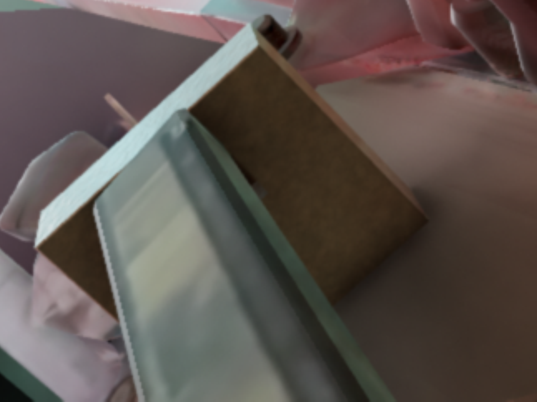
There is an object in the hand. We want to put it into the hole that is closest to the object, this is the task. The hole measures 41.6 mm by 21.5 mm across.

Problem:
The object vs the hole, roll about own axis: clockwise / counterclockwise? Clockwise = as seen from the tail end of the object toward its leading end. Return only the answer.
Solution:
Counterclockwise
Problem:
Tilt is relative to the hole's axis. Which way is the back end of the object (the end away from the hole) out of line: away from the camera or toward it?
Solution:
Toward it
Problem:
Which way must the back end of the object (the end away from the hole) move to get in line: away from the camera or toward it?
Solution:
Away from the camera
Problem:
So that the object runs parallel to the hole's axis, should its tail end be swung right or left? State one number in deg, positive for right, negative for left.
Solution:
-12
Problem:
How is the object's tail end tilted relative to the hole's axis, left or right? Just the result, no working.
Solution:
Right
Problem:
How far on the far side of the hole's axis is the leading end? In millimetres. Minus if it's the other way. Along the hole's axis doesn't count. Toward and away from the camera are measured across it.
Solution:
-15.6
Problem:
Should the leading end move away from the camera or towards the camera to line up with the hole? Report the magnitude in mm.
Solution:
Away, 15.6 mm
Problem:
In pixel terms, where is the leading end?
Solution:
(156, 174)
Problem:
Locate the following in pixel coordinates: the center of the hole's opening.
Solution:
(188, 216)
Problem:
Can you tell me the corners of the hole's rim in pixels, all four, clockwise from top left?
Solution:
(105, 241), (217, 140), (269, 192), (159, 291)
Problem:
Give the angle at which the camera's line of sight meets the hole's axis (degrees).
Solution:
28 degrees
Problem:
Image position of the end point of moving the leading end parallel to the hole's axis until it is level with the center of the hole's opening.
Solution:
(156, 167)
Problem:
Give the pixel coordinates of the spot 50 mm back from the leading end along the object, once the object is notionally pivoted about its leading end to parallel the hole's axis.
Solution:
(161, 278)
